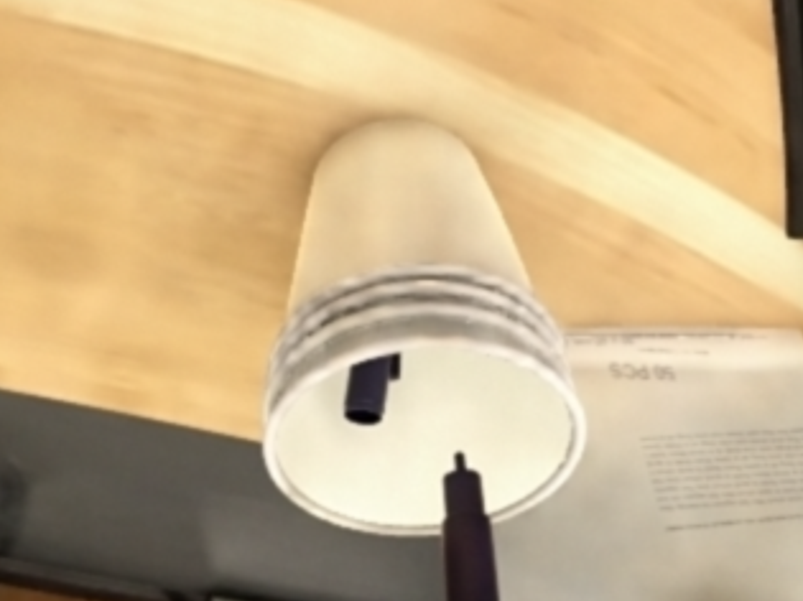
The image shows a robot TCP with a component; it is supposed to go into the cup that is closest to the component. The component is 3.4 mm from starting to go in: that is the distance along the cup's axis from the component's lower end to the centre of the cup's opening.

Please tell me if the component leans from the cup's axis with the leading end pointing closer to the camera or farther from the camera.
closer
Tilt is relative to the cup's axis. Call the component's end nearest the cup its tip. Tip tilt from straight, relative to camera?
4° toward the camera.
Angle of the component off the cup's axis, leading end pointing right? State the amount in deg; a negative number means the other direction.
+1
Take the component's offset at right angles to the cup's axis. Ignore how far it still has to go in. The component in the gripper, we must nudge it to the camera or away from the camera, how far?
Away from the camera, 4 mm.
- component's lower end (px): [459, 452]
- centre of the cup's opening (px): [425, 454]
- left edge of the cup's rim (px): [277, 471]
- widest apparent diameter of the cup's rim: 299 px
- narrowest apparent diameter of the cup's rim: 181 px
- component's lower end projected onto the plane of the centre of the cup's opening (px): [457, 441]
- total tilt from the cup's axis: 4°
